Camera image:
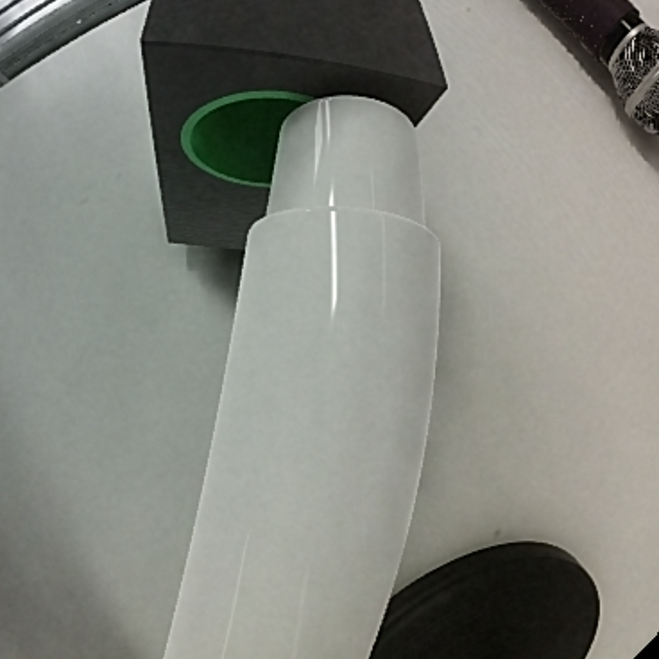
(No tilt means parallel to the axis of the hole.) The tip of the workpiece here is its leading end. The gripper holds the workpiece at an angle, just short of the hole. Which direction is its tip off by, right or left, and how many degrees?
Right, 5 degrees
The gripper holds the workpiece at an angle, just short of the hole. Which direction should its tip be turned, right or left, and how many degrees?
Left, 5 degrees
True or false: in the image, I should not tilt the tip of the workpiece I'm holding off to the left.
False
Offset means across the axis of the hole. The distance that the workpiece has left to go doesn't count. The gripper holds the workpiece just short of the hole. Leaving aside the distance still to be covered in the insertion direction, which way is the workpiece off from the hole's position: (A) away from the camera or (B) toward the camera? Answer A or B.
B
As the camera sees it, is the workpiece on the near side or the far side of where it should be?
the near side
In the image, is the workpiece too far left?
No
